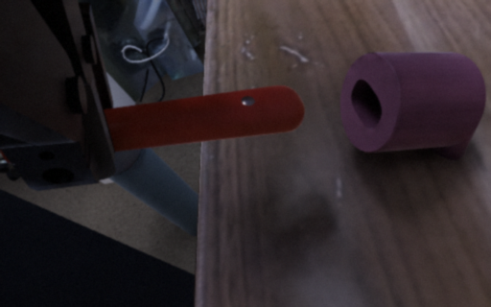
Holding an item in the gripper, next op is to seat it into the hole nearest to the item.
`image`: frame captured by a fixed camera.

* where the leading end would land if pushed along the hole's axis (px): (362, 103)
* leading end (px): (301, 106)
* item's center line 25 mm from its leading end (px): (227, 114)
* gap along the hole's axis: 23.0 mm
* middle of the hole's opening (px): (365, 103)
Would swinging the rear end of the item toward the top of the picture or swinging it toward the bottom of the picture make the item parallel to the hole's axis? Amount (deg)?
3.8° up
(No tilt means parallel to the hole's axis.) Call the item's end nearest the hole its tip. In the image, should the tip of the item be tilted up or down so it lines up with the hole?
down
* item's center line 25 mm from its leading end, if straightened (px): (227, 109)
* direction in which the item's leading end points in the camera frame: [0.97, -0.14, 0.22]
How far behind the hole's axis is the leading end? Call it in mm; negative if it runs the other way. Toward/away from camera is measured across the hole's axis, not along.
1.6
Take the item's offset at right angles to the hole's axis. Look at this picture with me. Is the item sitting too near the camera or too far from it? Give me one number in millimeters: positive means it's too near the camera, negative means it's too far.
-1.6 mm
